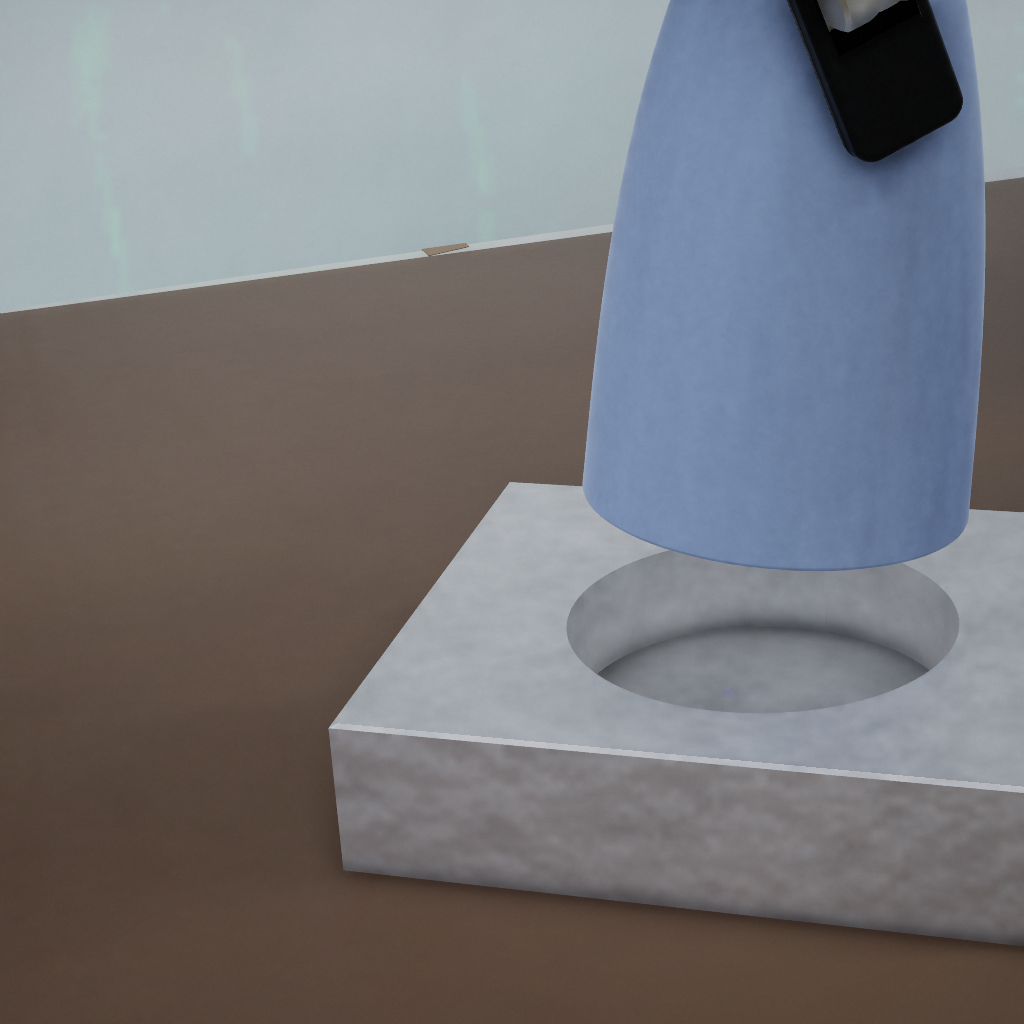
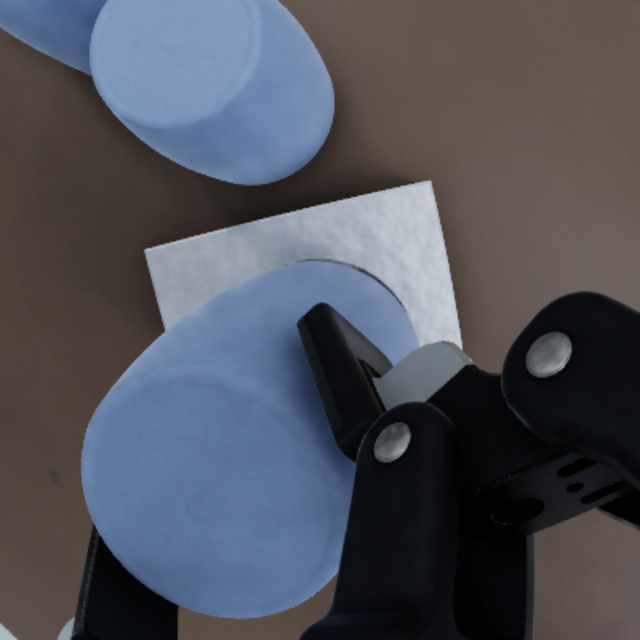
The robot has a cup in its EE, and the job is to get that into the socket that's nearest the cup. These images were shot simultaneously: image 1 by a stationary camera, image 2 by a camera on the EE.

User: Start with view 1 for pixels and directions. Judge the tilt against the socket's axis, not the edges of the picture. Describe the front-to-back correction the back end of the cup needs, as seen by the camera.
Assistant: Leaning toward the camera

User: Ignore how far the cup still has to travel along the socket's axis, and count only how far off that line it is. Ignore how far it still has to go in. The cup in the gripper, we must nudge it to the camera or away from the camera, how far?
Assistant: Away from the camera, 2 mm.

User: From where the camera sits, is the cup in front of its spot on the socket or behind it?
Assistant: in front

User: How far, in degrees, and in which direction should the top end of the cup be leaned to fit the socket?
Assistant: 6° to the left

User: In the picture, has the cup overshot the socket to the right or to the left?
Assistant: It has overshot to the right.

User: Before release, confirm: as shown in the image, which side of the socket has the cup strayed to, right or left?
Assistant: Right

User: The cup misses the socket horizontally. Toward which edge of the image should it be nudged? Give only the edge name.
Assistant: left
